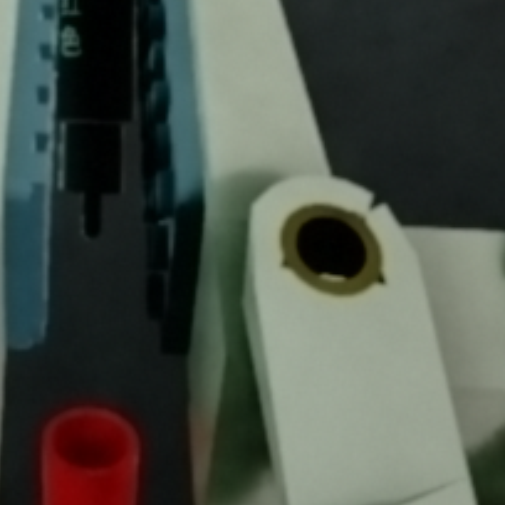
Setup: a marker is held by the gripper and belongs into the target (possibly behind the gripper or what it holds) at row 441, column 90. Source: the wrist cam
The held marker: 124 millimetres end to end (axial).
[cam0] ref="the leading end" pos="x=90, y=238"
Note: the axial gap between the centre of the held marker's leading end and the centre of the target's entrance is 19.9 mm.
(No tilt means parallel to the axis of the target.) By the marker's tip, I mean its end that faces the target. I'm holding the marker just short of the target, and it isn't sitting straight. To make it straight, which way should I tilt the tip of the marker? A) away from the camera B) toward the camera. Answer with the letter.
A

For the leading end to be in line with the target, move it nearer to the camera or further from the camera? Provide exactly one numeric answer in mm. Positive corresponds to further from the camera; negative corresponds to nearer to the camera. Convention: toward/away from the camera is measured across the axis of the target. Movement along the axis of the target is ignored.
-2.4

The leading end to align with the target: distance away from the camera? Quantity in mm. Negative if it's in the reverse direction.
-2.4

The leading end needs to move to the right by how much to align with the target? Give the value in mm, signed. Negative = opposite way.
+0.4

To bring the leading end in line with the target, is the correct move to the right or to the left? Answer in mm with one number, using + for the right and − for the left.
+0.4

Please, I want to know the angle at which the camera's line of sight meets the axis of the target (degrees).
54°

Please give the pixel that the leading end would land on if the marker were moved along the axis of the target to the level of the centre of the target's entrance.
x=86, y=424

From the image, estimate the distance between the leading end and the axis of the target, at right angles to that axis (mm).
2.4 mm
